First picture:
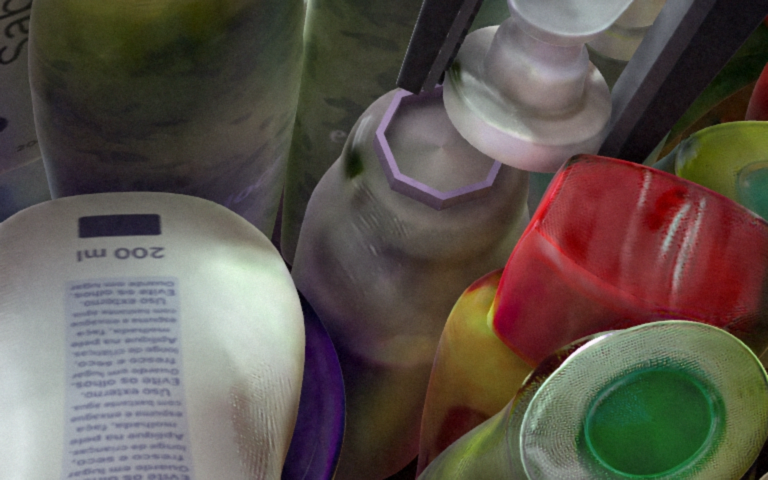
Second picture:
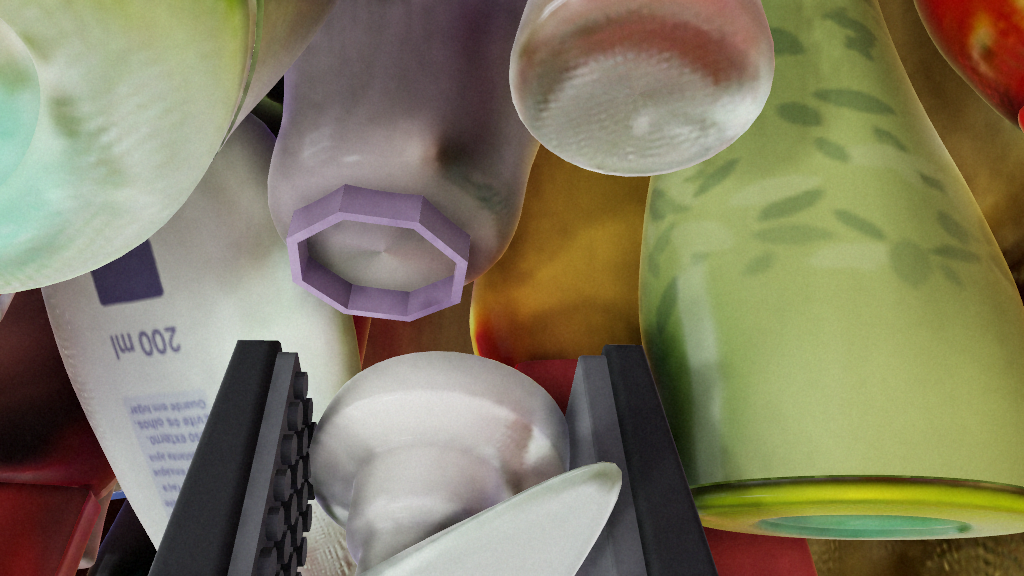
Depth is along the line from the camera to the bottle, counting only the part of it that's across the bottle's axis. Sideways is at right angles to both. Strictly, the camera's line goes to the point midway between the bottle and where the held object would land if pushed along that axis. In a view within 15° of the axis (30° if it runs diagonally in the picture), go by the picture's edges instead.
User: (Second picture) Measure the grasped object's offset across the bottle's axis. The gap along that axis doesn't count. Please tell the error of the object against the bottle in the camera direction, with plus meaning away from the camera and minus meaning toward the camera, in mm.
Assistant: +1 mm
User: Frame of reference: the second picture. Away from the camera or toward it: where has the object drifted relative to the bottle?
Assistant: Away from it
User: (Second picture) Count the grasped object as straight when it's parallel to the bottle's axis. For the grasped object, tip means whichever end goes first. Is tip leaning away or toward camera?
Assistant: away
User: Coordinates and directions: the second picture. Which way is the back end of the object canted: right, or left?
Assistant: It's canted left.
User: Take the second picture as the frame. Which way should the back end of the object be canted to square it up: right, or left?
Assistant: It should be canted right.
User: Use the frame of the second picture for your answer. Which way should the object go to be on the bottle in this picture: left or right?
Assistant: left
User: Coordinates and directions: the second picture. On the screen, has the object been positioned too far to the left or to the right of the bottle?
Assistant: It has been positioned too far to the right.
